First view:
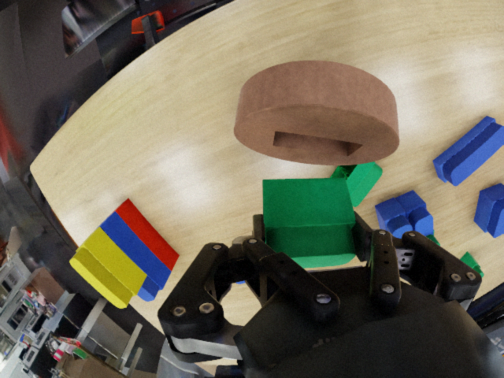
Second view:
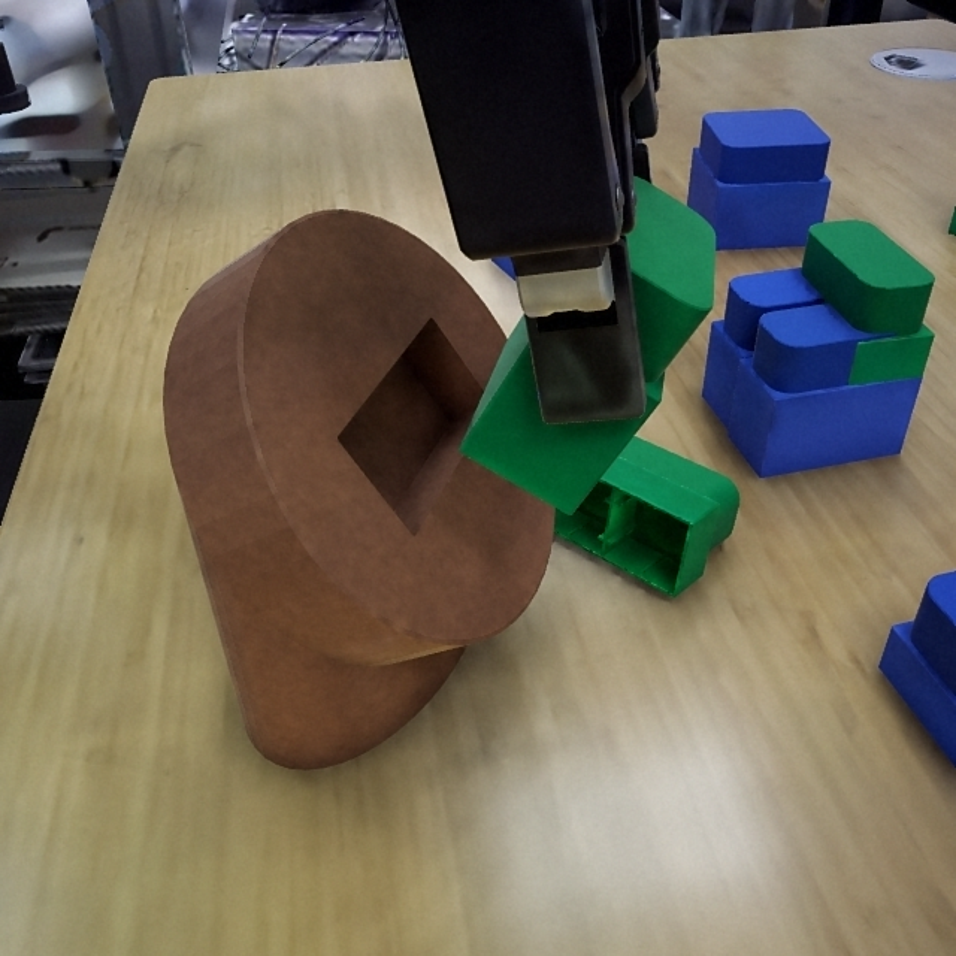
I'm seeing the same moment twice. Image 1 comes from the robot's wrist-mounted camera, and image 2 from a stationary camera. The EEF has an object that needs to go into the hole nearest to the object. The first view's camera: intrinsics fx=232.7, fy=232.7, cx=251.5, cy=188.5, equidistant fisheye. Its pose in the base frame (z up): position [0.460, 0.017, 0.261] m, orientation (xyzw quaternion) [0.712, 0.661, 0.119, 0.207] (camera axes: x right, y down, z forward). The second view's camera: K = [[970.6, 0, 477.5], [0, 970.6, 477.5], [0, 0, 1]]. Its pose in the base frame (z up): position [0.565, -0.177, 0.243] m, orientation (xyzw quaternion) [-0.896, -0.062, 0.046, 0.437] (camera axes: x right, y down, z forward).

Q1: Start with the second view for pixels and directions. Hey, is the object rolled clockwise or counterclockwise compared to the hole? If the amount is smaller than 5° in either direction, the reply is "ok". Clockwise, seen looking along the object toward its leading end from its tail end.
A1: ok
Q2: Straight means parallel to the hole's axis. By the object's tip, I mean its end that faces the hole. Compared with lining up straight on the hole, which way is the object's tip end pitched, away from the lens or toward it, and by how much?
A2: Away from the lens, 3°
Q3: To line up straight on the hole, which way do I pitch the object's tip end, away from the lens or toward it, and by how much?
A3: Toward the lens, 3°
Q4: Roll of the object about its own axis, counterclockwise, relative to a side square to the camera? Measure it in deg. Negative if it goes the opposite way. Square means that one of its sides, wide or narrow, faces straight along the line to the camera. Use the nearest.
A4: +8
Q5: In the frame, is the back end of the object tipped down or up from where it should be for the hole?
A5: up
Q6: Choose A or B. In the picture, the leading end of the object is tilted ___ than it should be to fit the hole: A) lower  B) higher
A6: A
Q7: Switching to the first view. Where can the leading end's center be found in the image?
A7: (302, 190)
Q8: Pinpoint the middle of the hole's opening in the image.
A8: (316, 144)
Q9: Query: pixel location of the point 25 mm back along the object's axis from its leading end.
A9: (306, 218)
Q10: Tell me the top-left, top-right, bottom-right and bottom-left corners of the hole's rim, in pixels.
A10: (275, 131), (363, 144), (347, 156), (272, 145)
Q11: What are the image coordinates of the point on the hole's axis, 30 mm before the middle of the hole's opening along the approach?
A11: (313, 182)
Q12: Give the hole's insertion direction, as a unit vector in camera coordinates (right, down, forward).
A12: [0.13, -0.99, 0.12]
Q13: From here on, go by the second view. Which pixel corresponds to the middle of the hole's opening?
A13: (423, 419)
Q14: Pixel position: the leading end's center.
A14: (536, 419)
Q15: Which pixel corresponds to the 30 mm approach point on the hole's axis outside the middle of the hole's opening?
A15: (506, 382)
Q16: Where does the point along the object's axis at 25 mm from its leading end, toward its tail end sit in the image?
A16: (587, 346)
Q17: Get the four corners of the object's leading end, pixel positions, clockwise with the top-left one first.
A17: (508, 337), (600, 393), (571, 517), (457, 451)
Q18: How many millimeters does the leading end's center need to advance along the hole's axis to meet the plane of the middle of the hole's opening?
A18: 35 mm
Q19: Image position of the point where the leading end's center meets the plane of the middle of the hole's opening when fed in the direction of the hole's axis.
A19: (437, 459)
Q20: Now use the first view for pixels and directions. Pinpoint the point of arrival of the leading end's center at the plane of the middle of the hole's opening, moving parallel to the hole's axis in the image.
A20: (306, 147)
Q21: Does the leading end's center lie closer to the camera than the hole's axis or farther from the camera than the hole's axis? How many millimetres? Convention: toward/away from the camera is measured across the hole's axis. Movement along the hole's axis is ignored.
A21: 9 mm farther
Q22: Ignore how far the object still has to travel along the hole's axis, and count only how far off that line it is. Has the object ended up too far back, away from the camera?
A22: Yes
